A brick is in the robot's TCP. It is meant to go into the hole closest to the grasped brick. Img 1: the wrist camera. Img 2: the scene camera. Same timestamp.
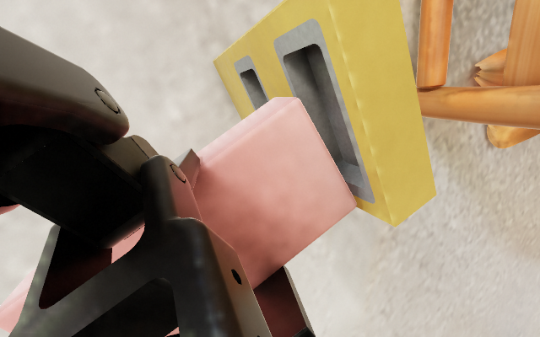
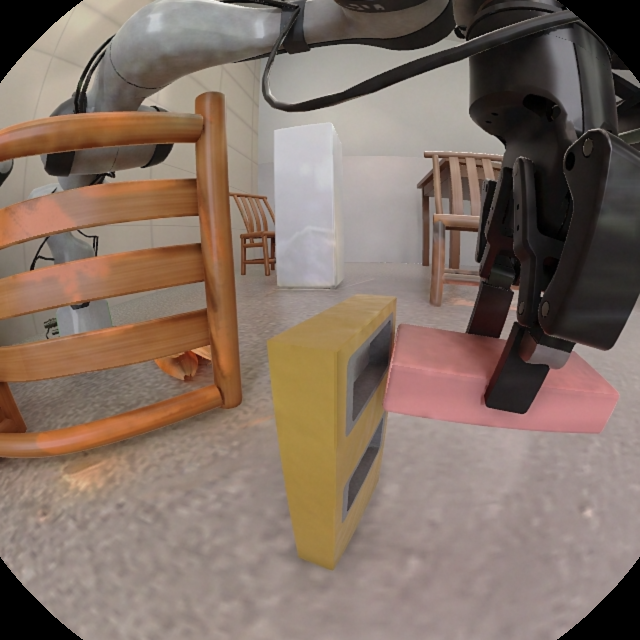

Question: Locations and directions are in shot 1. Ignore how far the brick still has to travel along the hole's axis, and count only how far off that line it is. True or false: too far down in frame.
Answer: True

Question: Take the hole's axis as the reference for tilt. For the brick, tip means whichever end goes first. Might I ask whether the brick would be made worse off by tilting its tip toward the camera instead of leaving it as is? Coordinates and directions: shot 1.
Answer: Yes

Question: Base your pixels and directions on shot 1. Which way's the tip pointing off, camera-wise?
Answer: Toward the camera.

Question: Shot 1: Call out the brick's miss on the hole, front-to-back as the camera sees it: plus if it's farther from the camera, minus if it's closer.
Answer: +6 mm

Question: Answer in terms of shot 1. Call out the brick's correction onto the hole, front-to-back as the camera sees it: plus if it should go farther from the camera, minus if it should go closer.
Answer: -6 mm

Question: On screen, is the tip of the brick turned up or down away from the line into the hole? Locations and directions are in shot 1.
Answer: up

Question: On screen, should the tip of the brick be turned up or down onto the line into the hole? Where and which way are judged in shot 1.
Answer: down

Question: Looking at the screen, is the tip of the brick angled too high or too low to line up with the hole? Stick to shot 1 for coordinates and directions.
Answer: Too high
